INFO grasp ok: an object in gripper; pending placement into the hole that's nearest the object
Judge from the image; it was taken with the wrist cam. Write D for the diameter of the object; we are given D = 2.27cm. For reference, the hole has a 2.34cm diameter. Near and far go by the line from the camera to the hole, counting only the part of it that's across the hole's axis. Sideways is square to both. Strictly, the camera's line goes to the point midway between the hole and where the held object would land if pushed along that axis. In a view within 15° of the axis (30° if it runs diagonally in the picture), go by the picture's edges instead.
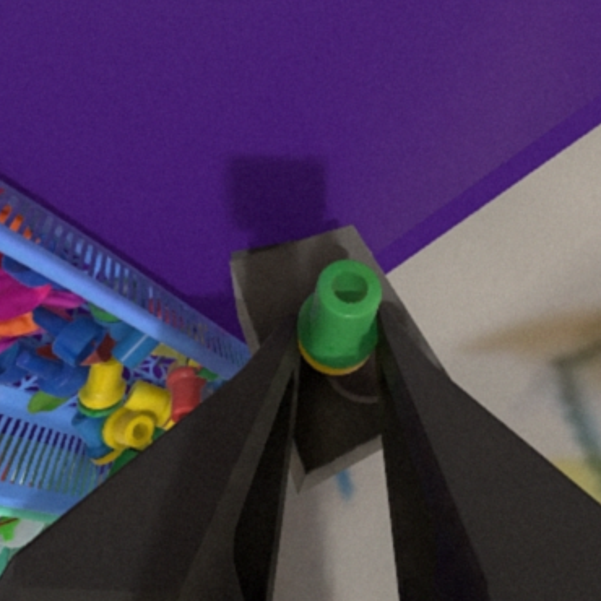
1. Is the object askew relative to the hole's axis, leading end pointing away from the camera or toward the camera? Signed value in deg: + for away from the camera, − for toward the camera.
4
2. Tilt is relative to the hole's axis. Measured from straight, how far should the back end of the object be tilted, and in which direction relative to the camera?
4°, away from the camera
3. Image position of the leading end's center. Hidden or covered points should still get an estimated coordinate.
[335, 335]
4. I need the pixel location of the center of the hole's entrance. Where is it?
[363, 356]
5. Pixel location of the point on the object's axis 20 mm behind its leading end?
[343, 307]
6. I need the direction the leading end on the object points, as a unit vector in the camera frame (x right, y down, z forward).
[-0.09, 0.61, 0.78]
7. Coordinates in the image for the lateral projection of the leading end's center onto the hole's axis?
[367, 347]
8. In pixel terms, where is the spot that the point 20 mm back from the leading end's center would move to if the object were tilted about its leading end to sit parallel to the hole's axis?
[344, 302]
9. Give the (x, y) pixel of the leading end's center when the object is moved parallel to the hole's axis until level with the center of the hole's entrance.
[332, 345]
